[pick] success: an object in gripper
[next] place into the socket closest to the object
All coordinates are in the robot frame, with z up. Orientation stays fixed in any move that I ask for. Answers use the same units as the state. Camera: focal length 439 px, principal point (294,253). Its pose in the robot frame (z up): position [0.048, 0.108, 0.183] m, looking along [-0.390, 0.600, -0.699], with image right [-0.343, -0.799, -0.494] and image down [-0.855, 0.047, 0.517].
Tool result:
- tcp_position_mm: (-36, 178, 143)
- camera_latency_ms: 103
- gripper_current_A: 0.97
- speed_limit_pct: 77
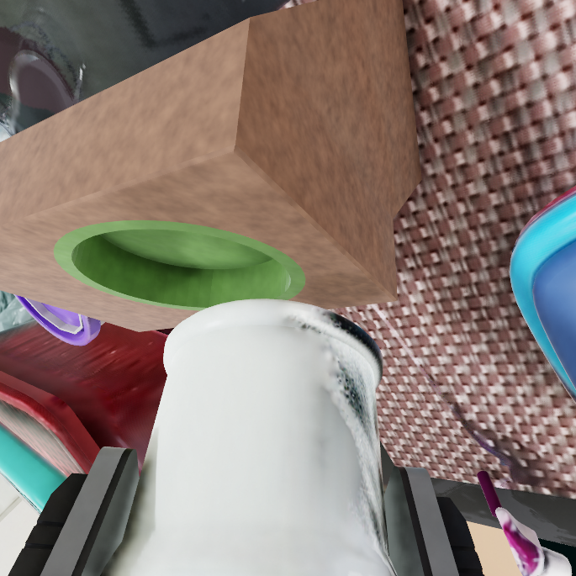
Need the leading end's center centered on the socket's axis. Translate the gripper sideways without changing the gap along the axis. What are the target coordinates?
(-22, 199, 158)
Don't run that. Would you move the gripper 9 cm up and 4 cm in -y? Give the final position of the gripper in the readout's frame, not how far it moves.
(-36, 138, 233)
